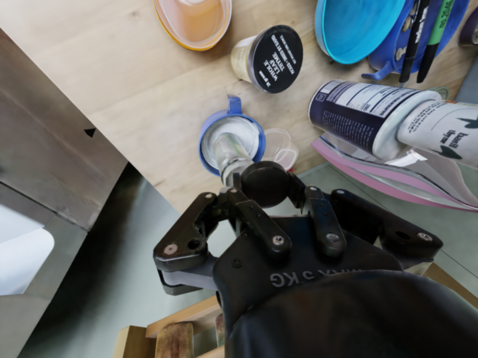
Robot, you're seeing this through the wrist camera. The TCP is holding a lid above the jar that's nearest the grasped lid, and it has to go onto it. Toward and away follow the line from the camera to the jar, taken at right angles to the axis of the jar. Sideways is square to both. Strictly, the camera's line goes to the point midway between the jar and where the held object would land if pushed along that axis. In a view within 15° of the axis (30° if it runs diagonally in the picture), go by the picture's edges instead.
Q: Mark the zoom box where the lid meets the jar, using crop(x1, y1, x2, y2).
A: crop(200, 80, 330, 210)
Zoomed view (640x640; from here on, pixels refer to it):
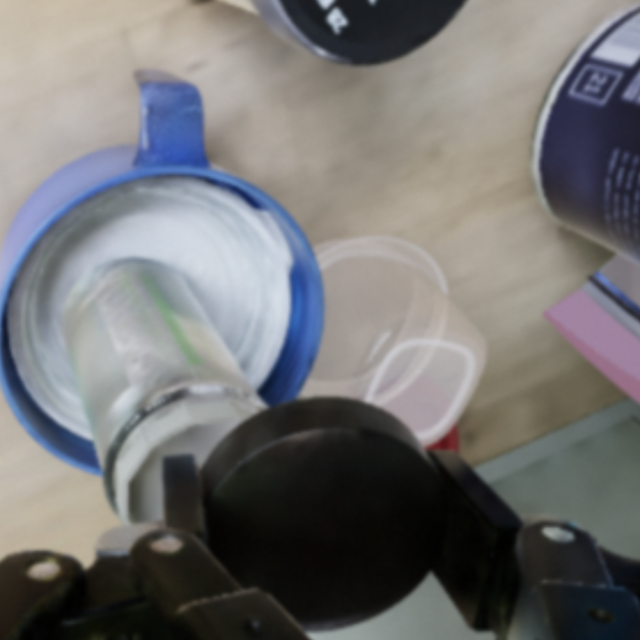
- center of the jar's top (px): (207, 492)
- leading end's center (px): (311, 504)
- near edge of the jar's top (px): (169, 429)
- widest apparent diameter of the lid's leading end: 245 px
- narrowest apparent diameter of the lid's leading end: 196 px
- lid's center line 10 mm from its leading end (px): (321, 533)
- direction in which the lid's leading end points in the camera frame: [-0.07, -0.54, 0.84]
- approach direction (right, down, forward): [-0.26, -0.58, 0.77]

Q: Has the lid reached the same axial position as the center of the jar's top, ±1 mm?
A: no
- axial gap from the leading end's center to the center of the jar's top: 31.1 mm
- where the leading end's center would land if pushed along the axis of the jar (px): (261, 426)
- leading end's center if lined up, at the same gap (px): (247, 576)
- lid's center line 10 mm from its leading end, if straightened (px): (330, 534)

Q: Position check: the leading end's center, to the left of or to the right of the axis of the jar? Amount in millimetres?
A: right, 19.2 mm

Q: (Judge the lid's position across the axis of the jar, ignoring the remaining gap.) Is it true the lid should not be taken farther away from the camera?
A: No

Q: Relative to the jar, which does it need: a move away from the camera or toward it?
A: away

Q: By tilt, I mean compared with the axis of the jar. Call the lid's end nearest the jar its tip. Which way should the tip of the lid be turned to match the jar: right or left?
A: Left

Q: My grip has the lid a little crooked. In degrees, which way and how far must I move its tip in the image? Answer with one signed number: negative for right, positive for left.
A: 9°

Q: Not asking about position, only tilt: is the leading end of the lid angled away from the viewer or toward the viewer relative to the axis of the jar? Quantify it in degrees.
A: away, 8 degrees

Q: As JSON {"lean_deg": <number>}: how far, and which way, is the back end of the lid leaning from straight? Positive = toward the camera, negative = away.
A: {"lean_deg": 8}
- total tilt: 12 degrees
